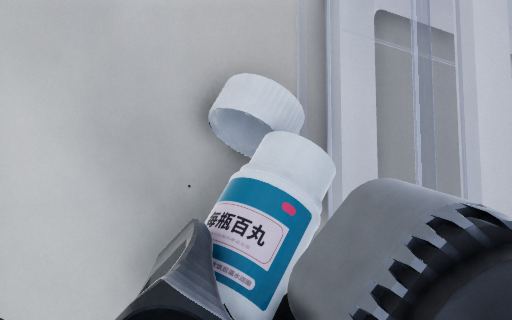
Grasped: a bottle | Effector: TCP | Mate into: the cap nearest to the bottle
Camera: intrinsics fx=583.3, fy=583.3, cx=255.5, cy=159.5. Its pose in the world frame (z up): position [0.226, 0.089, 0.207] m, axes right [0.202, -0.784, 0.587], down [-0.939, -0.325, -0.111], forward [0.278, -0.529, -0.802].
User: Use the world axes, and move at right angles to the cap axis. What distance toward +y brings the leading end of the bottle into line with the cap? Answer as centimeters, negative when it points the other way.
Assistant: +1.4
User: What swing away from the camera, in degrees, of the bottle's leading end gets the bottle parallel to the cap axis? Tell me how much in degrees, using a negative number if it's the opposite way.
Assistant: -1
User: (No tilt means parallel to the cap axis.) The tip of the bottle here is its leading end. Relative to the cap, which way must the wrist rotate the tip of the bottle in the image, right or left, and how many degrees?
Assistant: Left, 2 degrees
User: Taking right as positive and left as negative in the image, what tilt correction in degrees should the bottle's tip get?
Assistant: -2°
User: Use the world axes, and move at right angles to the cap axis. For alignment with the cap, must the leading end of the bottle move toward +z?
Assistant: no
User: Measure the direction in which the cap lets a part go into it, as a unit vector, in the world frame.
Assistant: [0.96, -0.30, 0.00]
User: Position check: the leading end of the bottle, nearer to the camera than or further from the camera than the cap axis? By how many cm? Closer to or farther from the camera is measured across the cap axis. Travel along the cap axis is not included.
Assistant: nearer, 1.0 cm
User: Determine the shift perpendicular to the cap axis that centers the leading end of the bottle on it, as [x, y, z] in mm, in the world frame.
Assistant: [4.3, 13.9, -18.8]
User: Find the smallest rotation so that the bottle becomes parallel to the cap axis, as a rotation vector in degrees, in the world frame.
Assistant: [0, 0, 2]
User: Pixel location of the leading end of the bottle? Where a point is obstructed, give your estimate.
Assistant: (298, 157)
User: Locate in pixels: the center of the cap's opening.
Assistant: (247, 135)
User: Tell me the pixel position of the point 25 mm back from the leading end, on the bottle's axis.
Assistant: (269, 210)
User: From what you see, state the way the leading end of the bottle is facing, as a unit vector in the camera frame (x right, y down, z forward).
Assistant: [0.45, -0.78, 0.44]
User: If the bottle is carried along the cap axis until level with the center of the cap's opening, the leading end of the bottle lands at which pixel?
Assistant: (301, 151)
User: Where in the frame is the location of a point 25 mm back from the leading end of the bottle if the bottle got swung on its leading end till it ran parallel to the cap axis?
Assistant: (271, 212)
